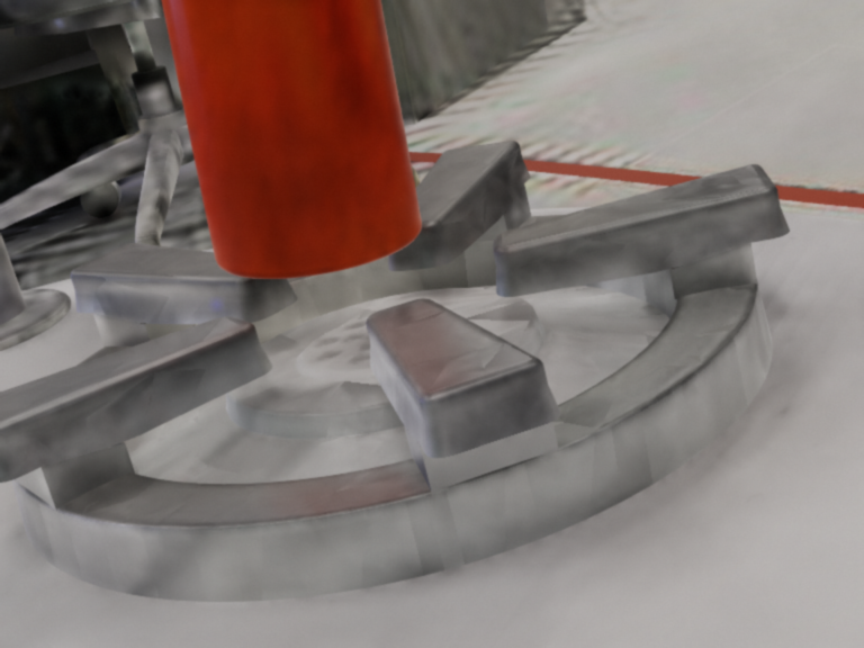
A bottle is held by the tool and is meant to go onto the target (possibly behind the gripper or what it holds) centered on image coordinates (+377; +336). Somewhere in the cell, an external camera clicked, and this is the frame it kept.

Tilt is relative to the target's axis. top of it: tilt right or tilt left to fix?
left
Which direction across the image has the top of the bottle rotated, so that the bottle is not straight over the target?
Right
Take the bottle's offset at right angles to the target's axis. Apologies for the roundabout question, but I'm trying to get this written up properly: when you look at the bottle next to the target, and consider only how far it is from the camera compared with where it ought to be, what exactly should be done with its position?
Move it closer to the camera
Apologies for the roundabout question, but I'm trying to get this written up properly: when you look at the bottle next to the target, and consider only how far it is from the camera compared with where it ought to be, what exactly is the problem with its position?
It's too far from the camera
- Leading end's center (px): (320, 247)
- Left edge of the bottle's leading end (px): (216, 265)
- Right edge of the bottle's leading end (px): (422, 229)
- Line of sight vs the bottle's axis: 75°
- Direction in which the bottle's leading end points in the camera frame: [0.15, 0.94, 0.32]
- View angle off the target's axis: 71°
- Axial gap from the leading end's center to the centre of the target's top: 17.7 mm
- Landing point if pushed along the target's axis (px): (345, 341)
